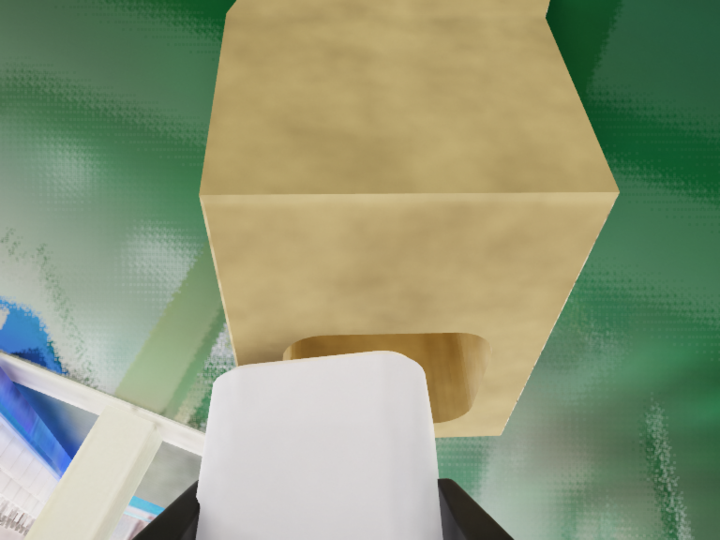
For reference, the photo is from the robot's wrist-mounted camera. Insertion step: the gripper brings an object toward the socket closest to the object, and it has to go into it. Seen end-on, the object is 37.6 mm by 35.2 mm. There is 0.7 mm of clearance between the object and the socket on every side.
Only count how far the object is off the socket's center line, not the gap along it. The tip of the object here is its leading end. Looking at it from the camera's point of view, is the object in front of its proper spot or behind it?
front
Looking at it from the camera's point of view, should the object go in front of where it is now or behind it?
behind
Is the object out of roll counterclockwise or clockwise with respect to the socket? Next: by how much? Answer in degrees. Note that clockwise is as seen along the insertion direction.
11 deg counterclockwise
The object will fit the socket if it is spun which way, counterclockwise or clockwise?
clockwise
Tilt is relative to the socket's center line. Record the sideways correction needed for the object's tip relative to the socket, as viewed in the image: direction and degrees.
Left, 2°
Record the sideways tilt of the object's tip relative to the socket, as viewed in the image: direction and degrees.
Right, 2°
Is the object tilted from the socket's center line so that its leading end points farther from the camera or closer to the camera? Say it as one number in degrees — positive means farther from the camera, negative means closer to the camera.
2
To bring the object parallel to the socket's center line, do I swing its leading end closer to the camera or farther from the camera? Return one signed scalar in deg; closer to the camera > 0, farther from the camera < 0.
2
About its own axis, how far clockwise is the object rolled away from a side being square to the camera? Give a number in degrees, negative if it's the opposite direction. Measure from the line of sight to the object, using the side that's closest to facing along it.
-12
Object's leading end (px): (329, 402)
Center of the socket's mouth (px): (384, 384)
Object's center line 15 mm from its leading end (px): (328, 479)
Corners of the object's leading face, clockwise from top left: (205, 364), (417, 341), (433, 434), (260, 450)
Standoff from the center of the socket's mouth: 5.0 mm
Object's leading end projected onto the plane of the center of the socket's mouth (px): (328, 379)
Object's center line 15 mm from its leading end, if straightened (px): (331, 480)
